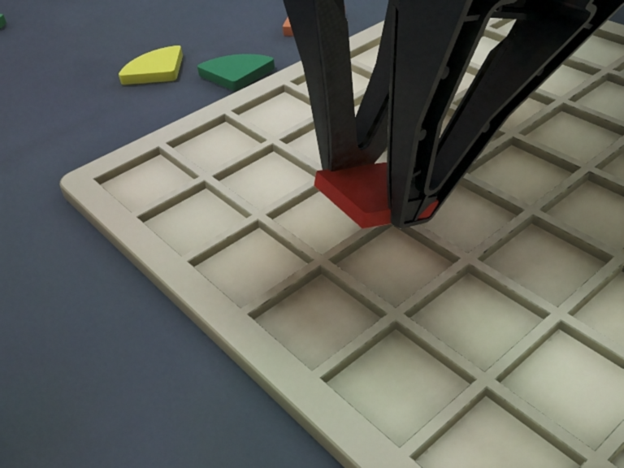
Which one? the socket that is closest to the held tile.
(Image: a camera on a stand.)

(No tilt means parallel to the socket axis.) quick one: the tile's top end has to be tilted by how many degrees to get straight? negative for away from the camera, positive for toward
+12.0°
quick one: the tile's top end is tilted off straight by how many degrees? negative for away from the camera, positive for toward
-12.0°
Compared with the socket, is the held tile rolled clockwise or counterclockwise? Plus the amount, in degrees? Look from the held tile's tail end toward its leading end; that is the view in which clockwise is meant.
10.7° clockwise
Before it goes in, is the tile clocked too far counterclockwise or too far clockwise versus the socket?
clockwise
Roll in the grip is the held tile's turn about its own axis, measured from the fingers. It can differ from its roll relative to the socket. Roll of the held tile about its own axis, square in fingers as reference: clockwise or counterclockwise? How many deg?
9.8° clockwise
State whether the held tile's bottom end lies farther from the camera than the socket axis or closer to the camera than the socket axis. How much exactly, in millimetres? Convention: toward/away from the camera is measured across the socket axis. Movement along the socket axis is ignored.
6 mm farther
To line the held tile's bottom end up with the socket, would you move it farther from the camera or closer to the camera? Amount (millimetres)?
6 mm closer
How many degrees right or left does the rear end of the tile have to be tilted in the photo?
12.2° left.
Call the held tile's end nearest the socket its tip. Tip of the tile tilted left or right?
Left
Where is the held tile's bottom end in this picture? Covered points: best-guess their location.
(373, 201)
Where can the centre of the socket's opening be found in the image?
(393, 259)
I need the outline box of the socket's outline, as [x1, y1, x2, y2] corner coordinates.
[328, 216, 460, 307]
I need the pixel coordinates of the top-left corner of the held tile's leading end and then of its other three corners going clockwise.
(312, 185), (383, 176), (436, 216), (361, 229)
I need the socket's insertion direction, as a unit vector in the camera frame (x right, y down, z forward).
[0.08, 0.75, 0.66]
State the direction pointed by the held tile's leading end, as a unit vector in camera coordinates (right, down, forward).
[-0.15, 0.85, 0.50]
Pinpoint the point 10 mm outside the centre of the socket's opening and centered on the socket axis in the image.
(393, 232)
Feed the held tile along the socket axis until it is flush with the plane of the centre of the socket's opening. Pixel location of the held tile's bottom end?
(374, 244)
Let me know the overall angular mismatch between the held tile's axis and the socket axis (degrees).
17.1
